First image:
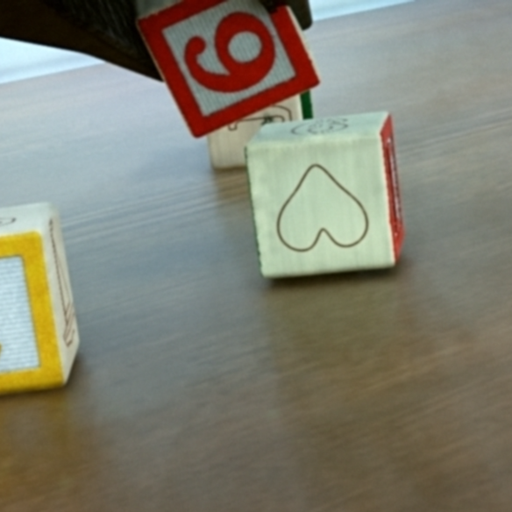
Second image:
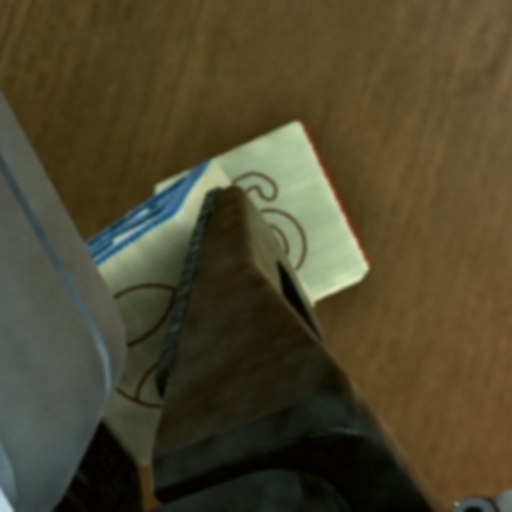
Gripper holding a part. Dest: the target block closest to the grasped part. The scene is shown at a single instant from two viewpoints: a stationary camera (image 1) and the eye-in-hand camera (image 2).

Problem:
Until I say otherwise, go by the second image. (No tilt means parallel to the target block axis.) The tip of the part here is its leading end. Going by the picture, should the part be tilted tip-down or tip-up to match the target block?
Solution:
tip-down
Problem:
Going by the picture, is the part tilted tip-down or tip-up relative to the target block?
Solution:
tip-up
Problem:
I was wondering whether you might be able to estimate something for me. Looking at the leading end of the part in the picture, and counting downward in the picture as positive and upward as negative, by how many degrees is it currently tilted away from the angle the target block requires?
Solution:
-23°
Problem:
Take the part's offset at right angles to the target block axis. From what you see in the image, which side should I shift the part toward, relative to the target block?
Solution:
The right
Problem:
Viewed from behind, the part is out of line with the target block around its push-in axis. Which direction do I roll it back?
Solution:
Clockwise
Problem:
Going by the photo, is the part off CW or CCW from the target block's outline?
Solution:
It's off 9° CCW.
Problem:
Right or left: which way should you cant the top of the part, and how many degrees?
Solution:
Right, 5 degrees
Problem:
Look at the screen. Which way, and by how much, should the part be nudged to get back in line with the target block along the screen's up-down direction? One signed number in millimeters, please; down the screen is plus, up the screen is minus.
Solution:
-9 mm
